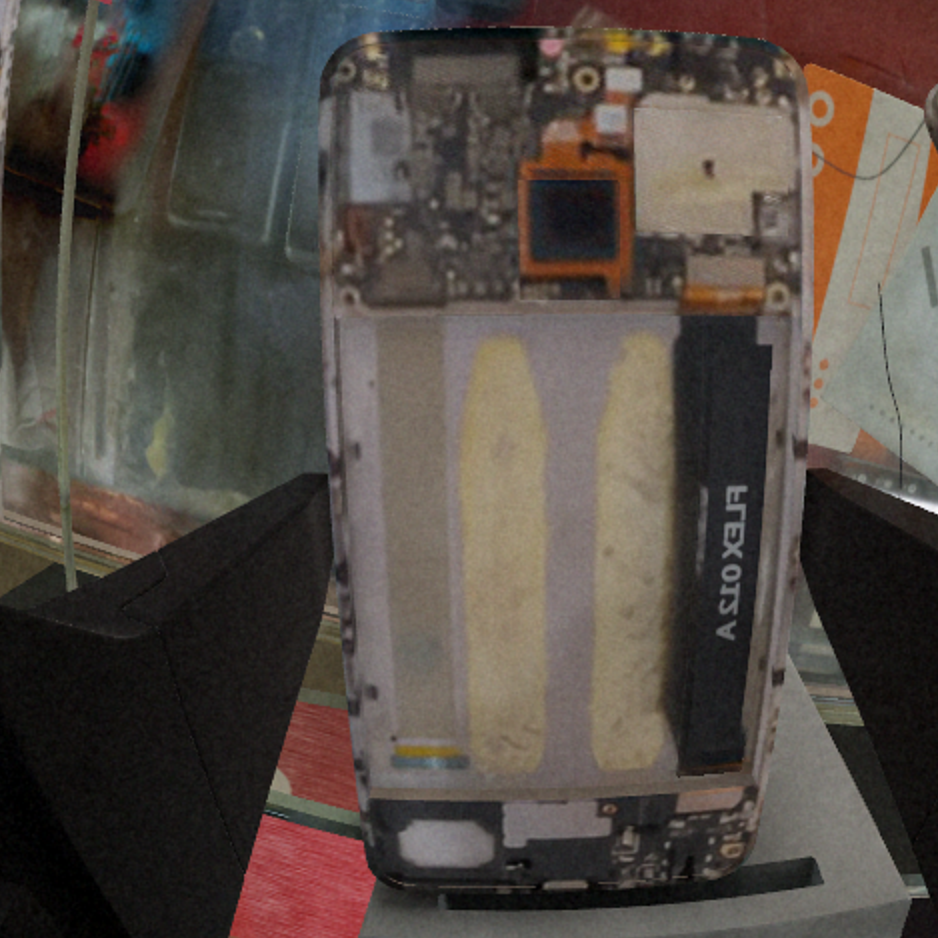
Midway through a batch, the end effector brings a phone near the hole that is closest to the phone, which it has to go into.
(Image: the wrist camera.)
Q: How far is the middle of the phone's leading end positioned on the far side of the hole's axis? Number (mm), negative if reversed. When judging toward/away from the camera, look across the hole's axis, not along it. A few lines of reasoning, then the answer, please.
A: Leading end at [560, 882], hole at [631, 891]
Gap along the axis ≈ 3.2 mm
Pushed straight in, it lands at [561, 893]
Its miss has a component of 1.0 px away from the camera
Scale that way ≈ 3.76 px/mm
Offset = 1.0 / 3.76 = 0.3 mm
Answer: 0.3
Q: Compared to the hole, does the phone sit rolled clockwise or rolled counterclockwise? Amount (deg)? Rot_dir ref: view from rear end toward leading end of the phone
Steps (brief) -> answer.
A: Across its leading end, its midline runs from [390, 881] to [726, 869]
Matched to the hole, that would run from [392, 872] to [728, 877]
So it's rolled about 4° counterclockwise
Answer: 4° counterclockwise
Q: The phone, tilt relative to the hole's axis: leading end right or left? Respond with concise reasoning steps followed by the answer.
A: Leading end at [560, 882]
50 mm back along its center line: [565, 644]
If it were straight, that would be at [544, 650]
The difference has a component of 21.5 px right
At about 6.66 px/mm, that's 21.5 / 6.66 = 3.2 mm
Its rear end leans asin(3.2 / 50) = 4° that way, so its leading end points left
Answer: left
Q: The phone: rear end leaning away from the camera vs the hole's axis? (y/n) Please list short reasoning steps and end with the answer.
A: If it were straight, the phone would be seen about 44° from end-on
It's seen about 46° from end-on
Its rear end leans 46 - 44 = 2° away from the camera, so its leading end points towards the camera
Answer: yes
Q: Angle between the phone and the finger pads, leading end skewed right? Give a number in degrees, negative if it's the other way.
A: 1
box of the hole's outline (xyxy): [436, 855, 824, 909]
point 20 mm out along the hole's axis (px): [631, 813]
